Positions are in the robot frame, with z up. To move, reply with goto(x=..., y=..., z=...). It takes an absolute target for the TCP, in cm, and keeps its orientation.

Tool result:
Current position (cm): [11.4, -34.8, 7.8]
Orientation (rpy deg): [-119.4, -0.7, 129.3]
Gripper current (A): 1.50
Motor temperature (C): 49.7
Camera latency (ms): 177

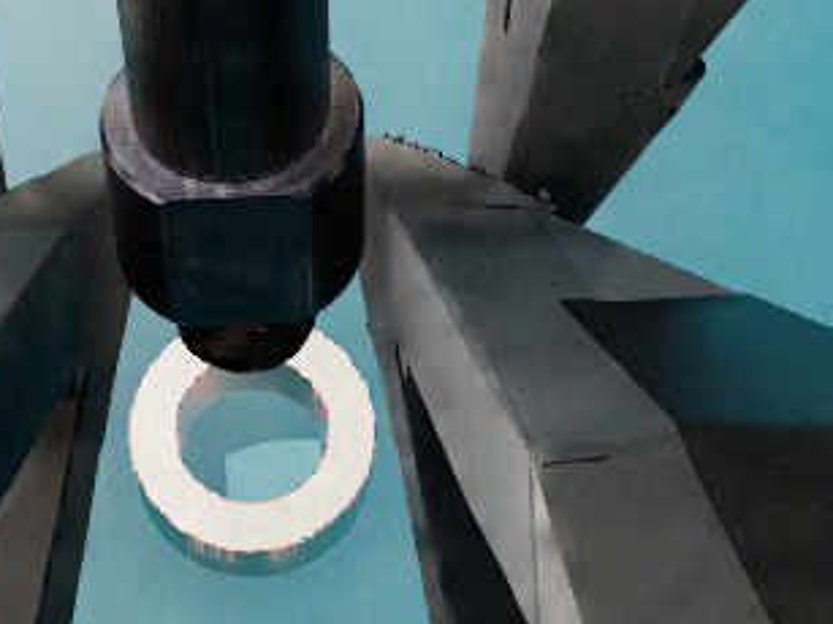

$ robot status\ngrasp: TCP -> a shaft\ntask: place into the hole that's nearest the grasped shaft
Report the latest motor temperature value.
49.7 C
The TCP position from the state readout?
[11.4, -34.8, 7.8]
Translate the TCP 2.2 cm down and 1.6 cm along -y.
goto(x=11.4, y=-36.4, z=5.6)
